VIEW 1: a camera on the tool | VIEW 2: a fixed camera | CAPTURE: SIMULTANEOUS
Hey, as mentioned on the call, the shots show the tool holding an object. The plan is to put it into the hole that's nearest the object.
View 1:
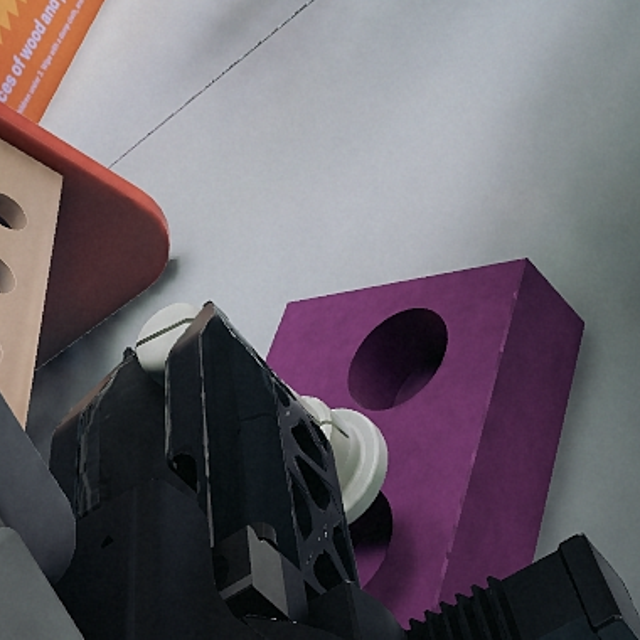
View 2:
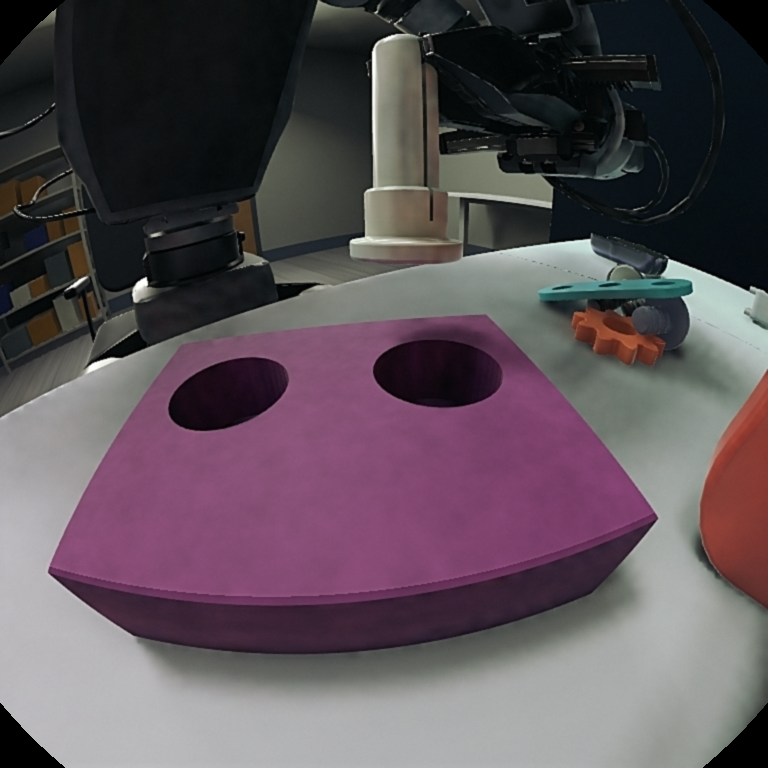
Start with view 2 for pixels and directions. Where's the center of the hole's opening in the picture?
(438, 368)
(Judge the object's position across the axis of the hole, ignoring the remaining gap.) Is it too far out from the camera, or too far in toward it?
Too far out from the camera, 14.2 mm.
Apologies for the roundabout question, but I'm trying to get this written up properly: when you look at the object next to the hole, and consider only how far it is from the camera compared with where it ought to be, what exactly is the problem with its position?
It's too far from the camera
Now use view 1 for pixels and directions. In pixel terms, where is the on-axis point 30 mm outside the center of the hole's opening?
(254, 480)
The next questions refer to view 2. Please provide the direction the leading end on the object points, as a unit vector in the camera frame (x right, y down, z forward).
[0.01, 0.89, 0.46]
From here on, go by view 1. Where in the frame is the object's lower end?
(335, 476)
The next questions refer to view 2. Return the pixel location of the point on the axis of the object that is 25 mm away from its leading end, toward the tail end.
(405, 161)
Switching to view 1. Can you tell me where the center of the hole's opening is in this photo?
(337, 542)
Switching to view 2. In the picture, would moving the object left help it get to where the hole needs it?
No
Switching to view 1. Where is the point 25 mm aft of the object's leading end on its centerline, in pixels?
(267, 420)
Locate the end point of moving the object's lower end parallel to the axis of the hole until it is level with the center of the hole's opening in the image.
(396, 524)
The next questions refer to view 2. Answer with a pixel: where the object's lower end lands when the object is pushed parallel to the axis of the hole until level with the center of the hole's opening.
(406, 340)
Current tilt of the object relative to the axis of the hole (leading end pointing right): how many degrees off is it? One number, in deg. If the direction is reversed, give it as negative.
-1
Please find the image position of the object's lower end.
(406, 260)
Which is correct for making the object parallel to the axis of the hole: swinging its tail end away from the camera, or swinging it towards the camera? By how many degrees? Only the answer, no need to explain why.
6° towards
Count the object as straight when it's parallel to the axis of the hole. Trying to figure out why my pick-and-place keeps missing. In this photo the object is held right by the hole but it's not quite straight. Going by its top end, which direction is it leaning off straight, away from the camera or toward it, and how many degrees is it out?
Away from the camera, 6°
